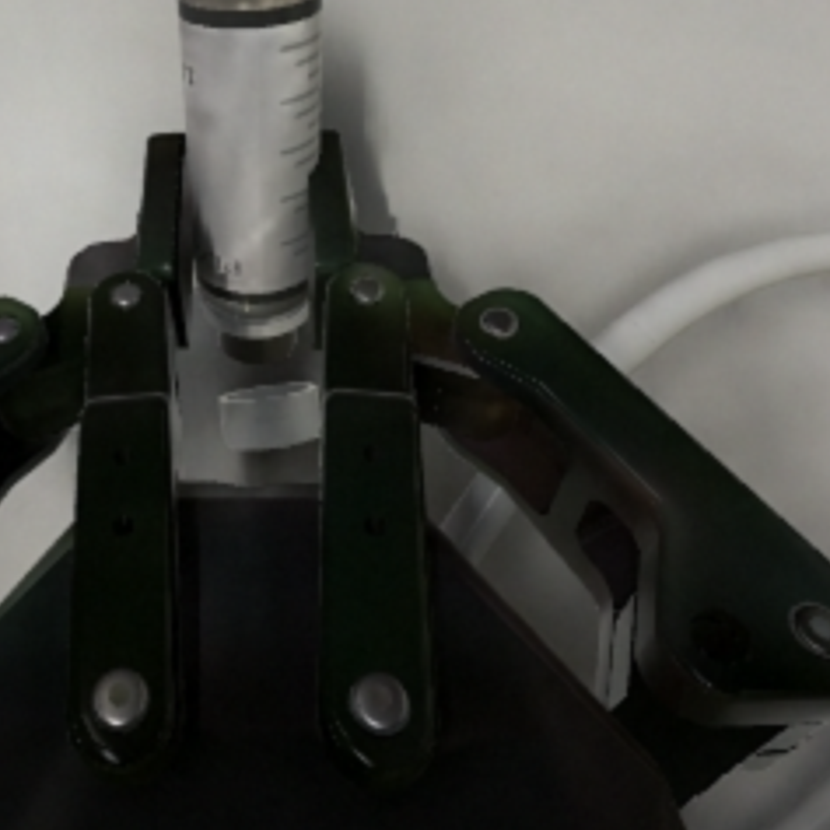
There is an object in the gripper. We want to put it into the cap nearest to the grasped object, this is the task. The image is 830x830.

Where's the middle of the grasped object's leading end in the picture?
[257, 340]
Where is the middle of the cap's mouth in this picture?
[267, 392]
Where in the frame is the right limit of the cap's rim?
[308, 387]
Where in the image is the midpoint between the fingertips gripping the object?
[245, 167]
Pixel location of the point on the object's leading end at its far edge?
[256, 316]
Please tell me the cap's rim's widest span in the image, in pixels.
82 px
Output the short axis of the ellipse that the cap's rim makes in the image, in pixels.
11 px
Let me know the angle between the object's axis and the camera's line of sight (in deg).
52°
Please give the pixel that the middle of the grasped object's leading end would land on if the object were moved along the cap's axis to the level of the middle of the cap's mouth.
[265, 398]
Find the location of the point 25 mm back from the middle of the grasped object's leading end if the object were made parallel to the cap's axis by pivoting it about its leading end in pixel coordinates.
[239, 222]
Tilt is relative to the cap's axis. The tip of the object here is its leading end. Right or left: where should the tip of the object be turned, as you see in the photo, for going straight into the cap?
right
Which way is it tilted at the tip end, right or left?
left
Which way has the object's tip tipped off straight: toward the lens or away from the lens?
Away from the lens, by 34°.
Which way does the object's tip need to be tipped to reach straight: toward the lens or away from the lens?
Toward the lens, by 34°.
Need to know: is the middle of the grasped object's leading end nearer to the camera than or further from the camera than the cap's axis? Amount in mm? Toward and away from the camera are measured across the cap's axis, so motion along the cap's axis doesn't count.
Unclear from this view: probably between 28.0 mm nearer and 5.0 mm nearer. I'd look again from closer, or from another side.
